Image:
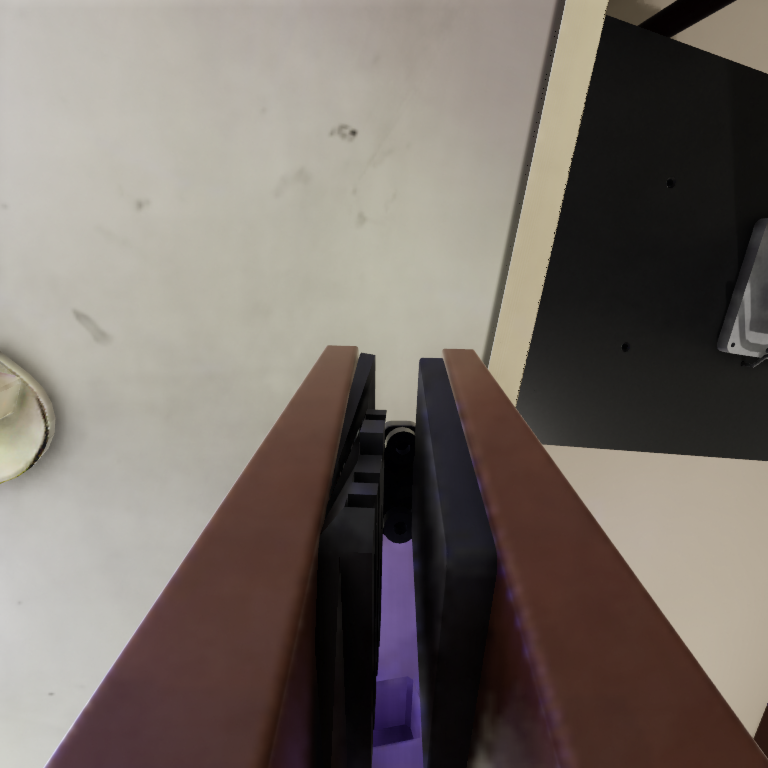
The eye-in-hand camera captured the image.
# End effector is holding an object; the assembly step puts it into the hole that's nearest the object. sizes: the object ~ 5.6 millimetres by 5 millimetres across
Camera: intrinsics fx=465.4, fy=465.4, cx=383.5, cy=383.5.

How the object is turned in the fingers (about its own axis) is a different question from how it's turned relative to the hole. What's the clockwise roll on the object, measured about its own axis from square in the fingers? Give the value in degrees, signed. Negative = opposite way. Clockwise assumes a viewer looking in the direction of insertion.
-5

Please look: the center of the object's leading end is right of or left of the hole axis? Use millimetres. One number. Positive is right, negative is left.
0.6

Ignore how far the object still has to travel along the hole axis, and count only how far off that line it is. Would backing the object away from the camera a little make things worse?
Yes

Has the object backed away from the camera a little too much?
Yes

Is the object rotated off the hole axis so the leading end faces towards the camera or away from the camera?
towards

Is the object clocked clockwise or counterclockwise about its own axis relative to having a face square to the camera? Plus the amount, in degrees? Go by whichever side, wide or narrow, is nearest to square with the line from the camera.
counterclockwise, 7 degrees

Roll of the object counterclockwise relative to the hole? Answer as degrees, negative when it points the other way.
-9

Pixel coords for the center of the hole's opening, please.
[386, 709]

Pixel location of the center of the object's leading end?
[397, 535]

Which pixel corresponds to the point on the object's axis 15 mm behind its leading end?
[401, 439]

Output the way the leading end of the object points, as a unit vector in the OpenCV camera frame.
[-0.03, 0.98, 0.20]

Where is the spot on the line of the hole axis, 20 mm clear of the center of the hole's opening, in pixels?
[391, 600]

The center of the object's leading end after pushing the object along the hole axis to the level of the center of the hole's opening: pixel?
[391, 690]
